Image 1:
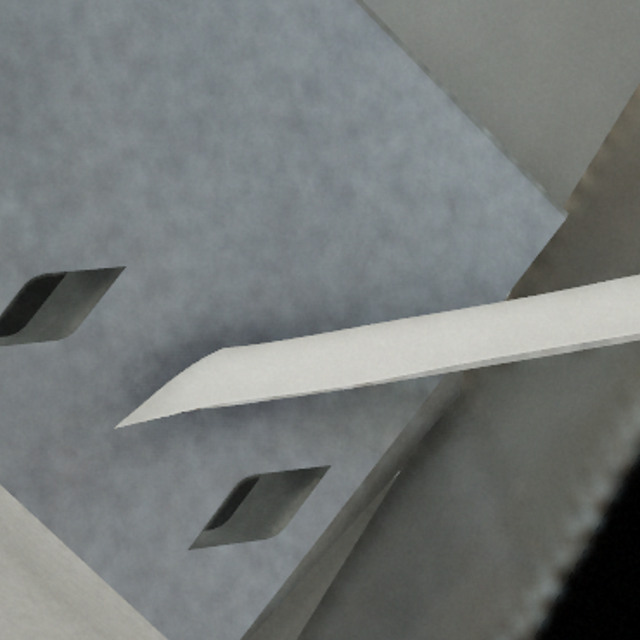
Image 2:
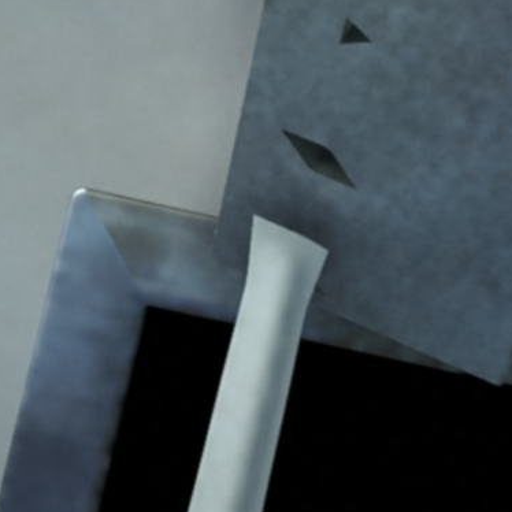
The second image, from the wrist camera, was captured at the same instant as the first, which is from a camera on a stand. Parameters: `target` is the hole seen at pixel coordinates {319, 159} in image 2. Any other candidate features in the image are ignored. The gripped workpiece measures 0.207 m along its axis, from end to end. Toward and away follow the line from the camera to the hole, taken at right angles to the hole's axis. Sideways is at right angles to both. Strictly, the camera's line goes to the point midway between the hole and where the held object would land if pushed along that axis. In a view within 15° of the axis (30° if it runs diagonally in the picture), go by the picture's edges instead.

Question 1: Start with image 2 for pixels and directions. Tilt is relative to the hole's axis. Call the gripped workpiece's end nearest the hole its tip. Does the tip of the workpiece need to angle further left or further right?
Further right
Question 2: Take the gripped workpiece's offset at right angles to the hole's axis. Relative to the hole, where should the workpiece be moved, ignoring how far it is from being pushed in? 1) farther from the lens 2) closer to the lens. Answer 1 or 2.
2
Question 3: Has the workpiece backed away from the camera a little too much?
Yes
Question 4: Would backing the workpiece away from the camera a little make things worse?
Yes
